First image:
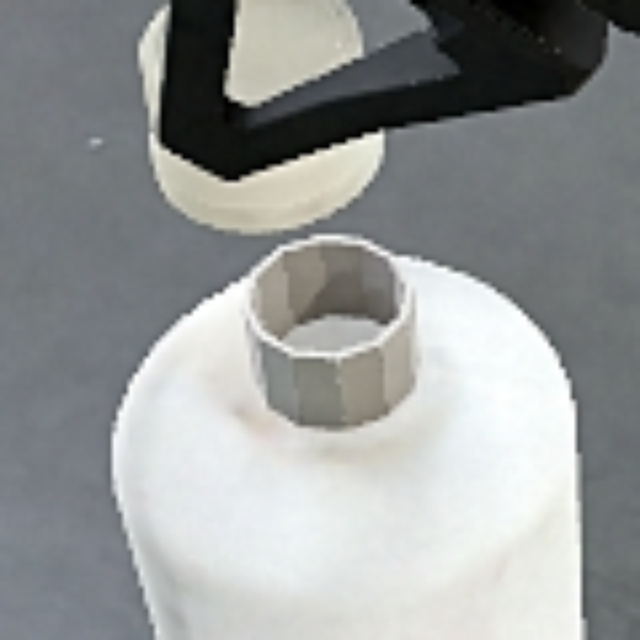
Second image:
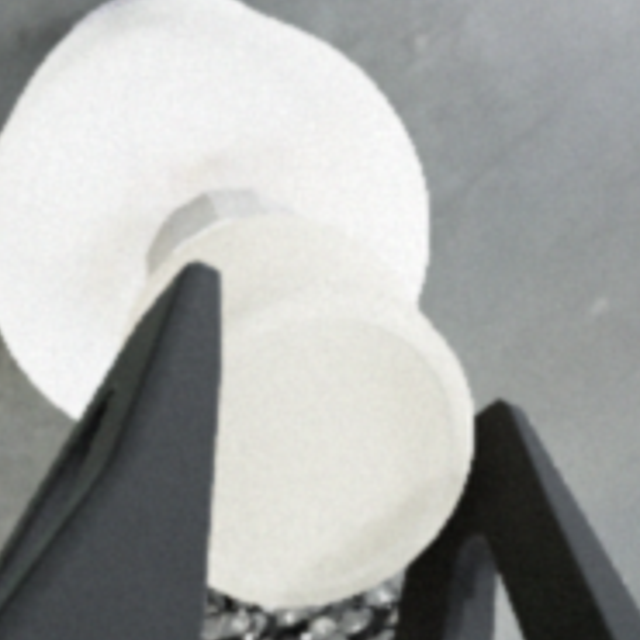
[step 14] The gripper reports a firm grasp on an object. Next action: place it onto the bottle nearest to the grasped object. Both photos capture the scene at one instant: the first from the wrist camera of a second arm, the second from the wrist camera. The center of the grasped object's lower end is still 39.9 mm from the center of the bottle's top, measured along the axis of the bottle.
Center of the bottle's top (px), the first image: (327, 295)
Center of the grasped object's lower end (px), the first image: (270, 155)
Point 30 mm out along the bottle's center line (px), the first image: (312, 178)
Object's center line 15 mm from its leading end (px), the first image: (258, 88)
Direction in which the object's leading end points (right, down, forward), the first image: [-0.01, 0.59, 0.81]
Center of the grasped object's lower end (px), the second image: (272, 363)
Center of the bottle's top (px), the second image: (245, 308)
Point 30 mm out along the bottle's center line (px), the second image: (274, 383)
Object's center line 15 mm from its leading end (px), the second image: (296, 414)
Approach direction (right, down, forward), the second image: [-0.23, -0.20, 0.95]
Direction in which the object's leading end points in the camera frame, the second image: [-0.25, -0.18, 0.95]
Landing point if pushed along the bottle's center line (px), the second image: (234, 266)
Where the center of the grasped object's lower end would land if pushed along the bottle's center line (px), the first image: (294, 314)

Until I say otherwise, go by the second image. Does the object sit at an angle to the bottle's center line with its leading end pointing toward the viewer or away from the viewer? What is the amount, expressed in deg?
0°

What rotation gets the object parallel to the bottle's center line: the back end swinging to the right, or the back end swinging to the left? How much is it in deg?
Left, 1°

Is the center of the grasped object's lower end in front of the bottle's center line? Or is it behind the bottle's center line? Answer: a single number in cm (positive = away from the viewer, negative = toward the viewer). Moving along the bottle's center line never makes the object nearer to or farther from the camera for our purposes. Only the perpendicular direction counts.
-0.77

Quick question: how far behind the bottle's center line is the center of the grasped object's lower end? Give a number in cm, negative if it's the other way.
-0.77
